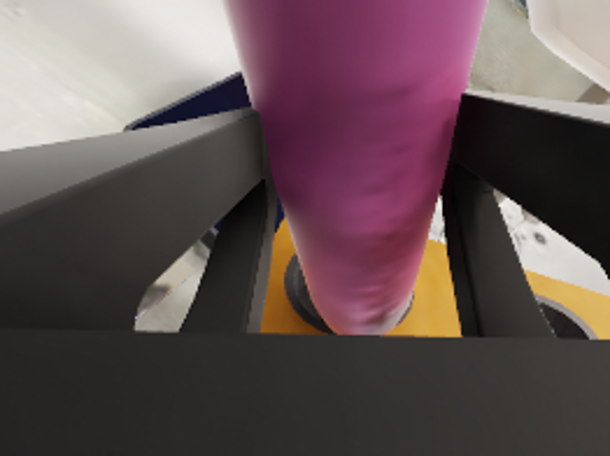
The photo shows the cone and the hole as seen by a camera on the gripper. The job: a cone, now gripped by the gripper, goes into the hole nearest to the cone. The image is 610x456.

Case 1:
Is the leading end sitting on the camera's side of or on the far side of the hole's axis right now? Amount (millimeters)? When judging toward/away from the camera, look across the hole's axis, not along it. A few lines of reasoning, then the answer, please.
Leading end at (361, 304), hole at (349, 282)
Gap along the axis ≈ 3.9 mm
Pushed straight in, it lands at (359, 316)
Its miss has a component of 30.8 px towards the camera
Scale that way ≈ 3.64 px/mm
Offset = 30.8 / 3.64 = 8.5 mm
Final answer: camera's side, 8.5 mm
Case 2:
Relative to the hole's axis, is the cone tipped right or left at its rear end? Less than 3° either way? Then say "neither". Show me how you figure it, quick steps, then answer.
Leading end at (361, 304)
50 mm back along its center line: (359, 121)
If it were straight, that would be at (403, 108)
The difference has a component of 40.4 px left
At about 6.33 px/mm, that's 40.4 / 6.33 = 6.4 mm
Its rear end leans asin(6.4 / 50) = 7° that way, so its leading end points right
Final answer: left
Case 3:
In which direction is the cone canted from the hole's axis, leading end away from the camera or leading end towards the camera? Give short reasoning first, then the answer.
Leading end at (361, 304)
50 mm back along its center line: (359, 121)
If it were straight, that would be at (403, 108)
The difference has a component of 17.7 px towards the camera
At about 3.5 px/mm, that's 17.7 / 3.5 = 5.1 mm
Its rear end leans asin(5.1 / 50) = 6° that way, so its leading end points away from the camera
Final answer: away
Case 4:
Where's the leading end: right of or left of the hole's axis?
right
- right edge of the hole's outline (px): (404, 294)
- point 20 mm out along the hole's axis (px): (361, 219)
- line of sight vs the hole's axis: 40°
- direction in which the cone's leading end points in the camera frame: [0.04, 0.76, 0.65]
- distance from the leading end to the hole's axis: 9.2 mm
